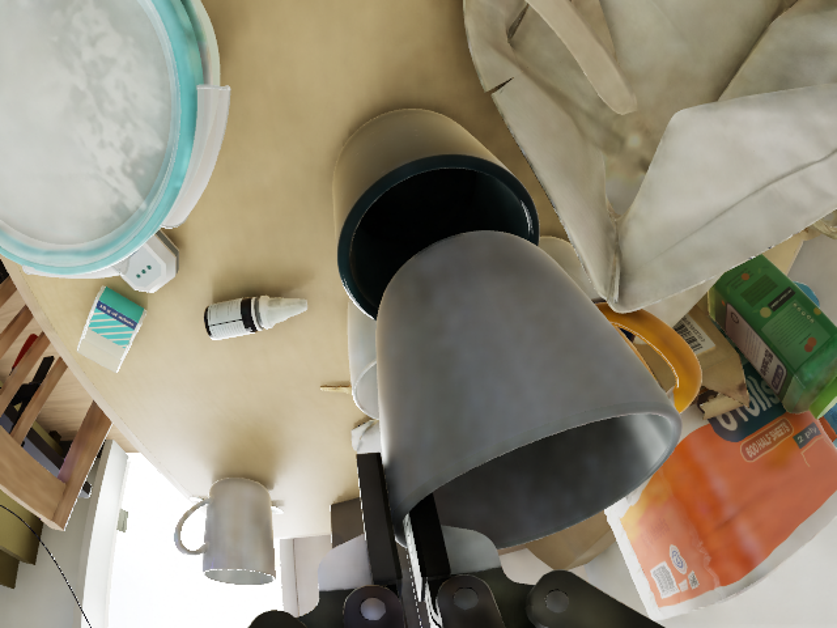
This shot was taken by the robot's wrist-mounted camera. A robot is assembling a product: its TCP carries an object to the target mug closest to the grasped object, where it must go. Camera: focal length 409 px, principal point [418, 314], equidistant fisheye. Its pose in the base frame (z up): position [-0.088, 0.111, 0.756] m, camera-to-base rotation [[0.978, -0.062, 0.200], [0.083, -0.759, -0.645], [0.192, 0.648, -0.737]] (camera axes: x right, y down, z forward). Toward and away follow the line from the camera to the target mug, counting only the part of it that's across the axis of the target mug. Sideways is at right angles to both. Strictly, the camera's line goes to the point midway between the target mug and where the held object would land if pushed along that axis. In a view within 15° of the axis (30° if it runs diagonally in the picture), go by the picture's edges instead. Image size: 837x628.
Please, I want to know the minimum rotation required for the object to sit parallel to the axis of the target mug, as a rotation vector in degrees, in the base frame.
[0, 1, 0]
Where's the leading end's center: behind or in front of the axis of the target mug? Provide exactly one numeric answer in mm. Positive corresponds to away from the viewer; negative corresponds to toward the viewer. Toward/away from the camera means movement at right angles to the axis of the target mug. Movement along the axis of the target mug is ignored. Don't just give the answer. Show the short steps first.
Leading end at [470, 310], target mug at [444, 257]
Gap along the axis ≈ 29.5 mm
Pushed straight in, it lands at [452, 269]
Its miss has a component of 13.6 px away from the viewer
Scale that way ≈ 1.75 px/mm
Offset = 13.6 / 1.75 = 7.8 mm
So: 7.8
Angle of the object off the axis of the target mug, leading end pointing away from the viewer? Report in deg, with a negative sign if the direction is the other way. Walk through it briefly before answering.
Leading end at [470, 310]
50 mm back along its center line: [510, 408]
If it were straight, that would be at [512, 408]
The difference has a component of 0.5 px toward the viewer
At about 1.54 px/mm, that's 0.5 / 1.54 = 0.3 mm
Its tail end leans asin(0.3 / 50) = 0° that way
So: 0
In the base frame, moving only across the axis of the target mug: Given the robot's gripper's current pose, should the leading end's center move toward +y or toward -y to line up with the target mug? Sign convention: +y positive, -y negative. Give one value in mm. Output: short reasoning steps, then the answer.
Move to the right ≈ -1.0 mm, along [0.89, 0.46, 0.00]
Move away from the viewer ≈ -7.8 mm, along [0.46, -0.89, 0.00]
y: -1.0 × 0.46 + -7.8 × -0.89 = 6.5 mm
So: 6.5
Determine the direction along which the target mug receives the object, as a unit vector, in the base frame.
[0.00, 0.00, -1.00]
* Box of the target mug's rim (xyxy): [348, 168, 532, 326]
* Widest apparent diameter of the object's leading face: 183 px
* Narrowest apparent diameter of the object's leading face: 134 px
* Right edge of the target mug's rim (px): [530, 219]
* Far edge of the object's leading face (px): [492, 362]
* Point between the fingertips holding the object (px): [390, 470]
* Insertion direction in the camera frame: [-0.19, -0.65, 0.74]
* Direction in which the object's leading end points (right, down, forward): [-0.18, -0.65, 0.74]
